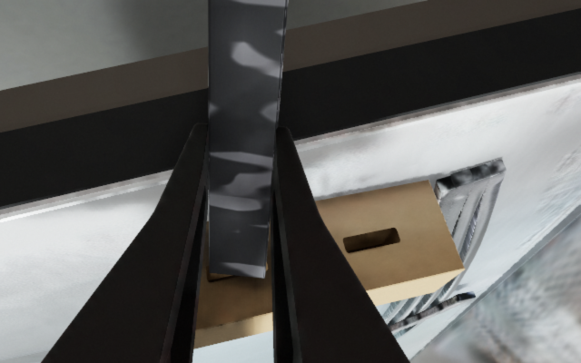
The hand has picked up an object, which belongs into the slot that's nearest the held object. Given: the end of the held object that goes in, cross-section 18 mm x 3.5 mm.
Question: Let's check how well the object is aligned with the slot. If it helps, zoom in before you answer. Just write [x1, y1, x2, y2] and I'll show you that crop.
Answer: [60, 83, 340, 363]
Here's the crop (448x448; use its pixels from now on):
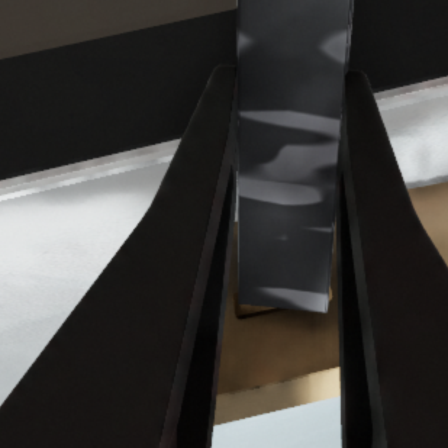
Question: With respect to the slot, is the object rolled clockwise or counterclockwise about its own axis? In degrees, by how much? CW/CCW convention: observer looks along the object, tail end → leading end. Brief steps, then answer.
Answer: Across its leading end, its midline runs from (238, 298) to (327, 308)
Matched to the slot, that would run from (238, 310) to (326, 296)
So it's rolled about 20° clockwise
Answer: 20° clockwise
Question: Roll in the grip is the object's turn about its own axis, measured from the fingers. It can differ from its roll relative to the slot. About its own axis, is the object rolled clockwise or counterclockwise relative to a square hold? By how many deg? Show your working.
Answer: Across its leading end, its midline runs from (238, 298) to (327, 308)
Square in the fingers, that would run from (238, 302) to (328, 304)
So it's rolled about 6° clockwise
Answer: 6° clockwise
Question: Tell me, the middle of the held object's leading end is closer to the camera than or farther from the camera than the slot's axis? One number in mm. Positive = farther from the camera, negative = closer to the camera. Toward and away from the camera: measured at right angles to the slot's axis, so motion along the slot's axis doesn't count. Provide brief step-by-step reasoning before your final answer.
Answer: Leading end at (283, 303), slot at (282, 296)
Gap along the axis ≈ 3.6 mm
Pushed straight in, it lands at (283, 308)
Its miss has a component of 11.8 px closer to the camera
Scale that way ≈ 4.72 px/mm
Offset = 11.8 / 4.72 = 2.5 mm
Answer: -2.5
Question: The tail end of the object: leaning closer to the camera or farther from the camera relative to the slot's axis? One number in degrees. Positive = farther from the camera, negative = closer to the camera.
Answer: 23
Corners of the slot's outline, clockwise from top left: (231, 293), (327, 273), (333, 299), (236, 320)
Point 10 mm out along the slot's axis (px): (283, 281)
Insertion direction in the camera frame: [-0.11, 0.45, 0.89]
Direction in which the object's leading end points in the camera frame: [-0.09, 0.77, 0.63]
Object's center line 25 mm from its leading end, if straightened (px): (286, 261)
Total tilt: 23°
